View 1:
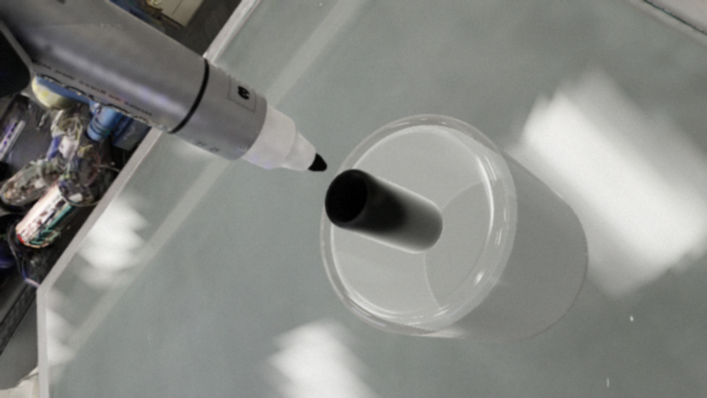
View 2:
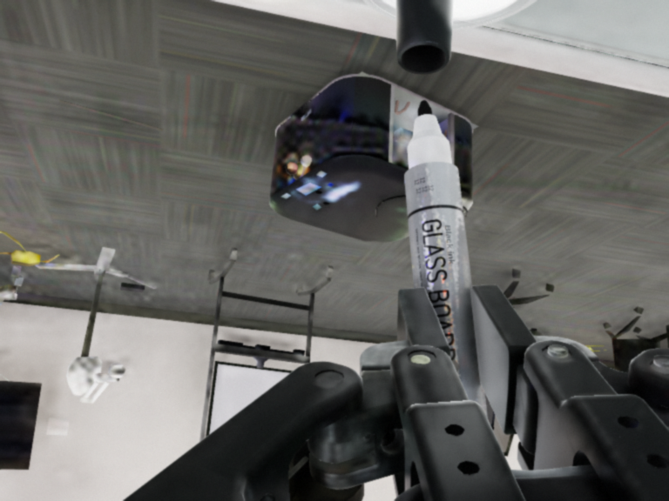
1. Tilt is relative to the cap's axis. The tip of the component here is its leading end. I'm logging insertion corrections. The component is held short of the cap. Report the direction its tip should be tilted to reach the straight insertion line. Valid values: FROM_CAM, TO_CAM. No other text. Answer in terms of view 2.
FROM_CAM

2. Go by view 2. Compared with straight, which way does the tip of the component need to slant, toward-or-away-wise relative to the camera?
Away from the camera

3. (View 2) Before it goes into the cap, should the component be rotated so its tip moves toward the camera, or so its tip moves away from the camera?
It should be rotated so its tip moves away from the camera.

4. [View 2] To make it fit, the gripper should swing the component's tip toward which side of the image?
Right

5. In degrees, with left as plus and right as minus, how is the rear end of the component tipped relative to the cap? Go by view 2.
-6°

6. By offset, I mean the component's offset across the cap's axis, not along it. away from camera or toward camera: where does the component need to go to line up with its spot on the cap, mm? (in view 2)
toward camera, 4.7 mm

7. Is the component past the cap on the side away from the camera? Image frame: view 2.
Yes
